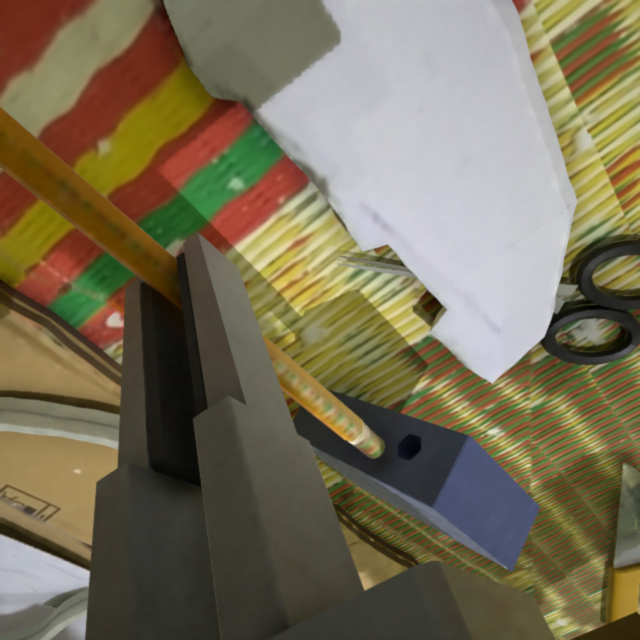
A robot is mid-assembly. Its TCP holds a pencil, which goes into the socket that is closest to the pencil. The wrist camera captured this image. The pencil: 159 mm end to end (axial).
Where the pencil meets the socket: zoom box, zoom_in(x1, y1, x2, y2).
zoom_in(300, 370, 450, 520)
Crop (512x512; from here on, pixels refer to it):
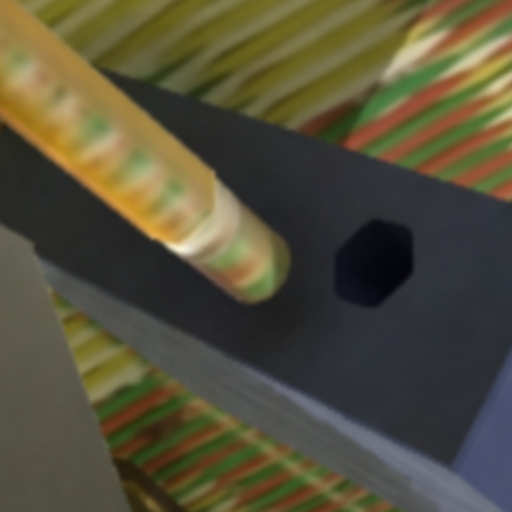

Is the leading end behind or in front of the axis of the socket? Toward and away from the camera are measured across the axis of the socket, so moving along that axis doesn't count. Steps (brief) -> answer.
Leading end at (263, 271), socket at (373, 262)
Gap along the axis ≈ 3.5 mm
Pushed straight in, it lands at (284, 289)
Its miss has a component of 52.7 px away from the viewer
Scale that way ≈ 8.24 px/mm
Offset = 52.7 / 8.24 = 6.4 mm
Answer: Behind

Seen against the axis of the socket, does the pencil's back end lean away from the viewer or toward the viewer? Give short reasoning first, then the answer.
If it were straight, the pencil would be seen about 46° from end-on
It's seen about 40° from end-on
Its back end leans 46 - 40 = 6° toward the viewer, so its leading end points away from the viewer
Answer: Toward

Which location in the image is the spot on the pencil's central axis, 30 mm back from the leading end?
(74, 115)

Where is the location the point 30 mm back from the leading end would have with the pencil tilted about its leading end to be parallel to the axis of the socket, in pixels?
(55, 100)
